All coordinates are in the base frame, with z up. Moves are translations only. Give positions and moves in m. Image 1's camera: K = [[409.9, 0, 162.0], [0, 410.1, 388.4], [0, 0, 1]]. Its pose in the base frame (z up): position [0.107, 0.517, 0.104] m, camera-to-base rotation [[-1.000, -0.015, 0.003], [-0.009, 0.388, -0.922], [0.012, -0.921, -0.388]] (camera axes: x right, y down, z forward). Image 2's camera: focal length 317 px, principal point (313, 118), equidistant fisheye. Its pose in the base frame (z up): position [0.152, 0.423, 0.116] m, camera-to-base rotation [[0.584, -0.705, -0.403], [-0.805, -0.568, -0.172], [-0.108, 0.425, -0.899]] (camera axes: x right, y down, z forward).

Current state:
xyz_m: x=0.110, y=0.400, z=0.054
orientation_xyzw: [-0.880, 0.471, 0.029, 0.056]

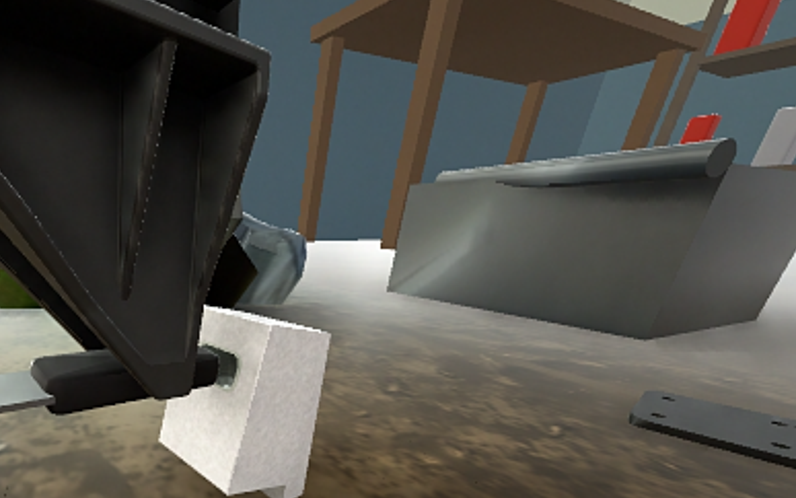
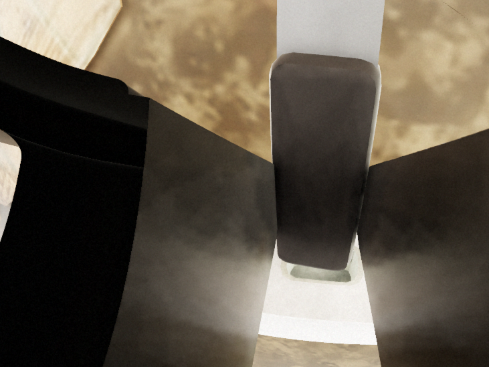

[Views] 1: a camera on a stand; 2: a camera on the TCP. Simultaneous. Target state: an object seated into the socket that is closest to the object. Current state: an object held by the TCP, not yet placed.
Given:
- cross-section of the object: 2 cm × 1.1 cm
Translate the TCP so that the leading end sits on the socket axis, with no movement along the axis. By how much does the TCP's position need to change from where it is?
x=0.002, y=-0.002, z=-0.002
